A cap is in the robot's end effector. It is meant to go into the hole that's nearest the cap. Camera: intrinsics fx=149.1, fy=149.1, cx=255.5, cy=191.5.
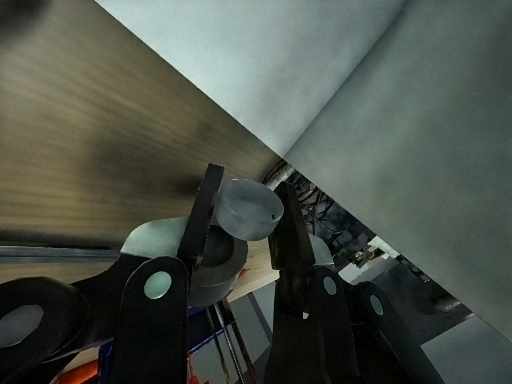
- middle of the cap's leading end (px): [245, 216]
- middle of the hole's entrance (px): [211, 243]
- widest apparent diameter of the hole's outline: 50 px
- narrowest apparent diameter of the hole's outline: 42 px
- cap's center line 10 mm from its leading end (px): [252, 200]
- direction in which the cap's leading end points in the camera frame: [-0.33, 0.77, 0.54]
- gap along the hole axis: 34 mm
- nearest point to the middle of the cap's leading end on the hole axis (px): [223, 201]
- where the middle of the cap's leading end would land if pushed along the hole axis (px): [228, 256]
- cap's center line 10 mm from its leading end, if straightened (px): [252, 200]

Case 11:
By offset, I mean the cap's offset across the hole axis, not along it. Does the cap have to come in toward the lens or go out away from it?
out

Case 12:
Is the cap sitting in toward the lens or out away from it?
in

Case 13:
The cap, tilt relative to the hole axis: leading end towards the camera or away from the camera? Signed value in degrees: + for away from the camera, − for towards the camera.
0

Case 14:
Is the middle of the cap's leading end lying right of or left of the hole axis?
right

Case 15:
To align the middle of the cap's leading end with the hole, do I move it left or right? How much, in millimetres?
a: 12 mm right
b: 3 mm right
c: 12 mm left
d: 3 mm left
c
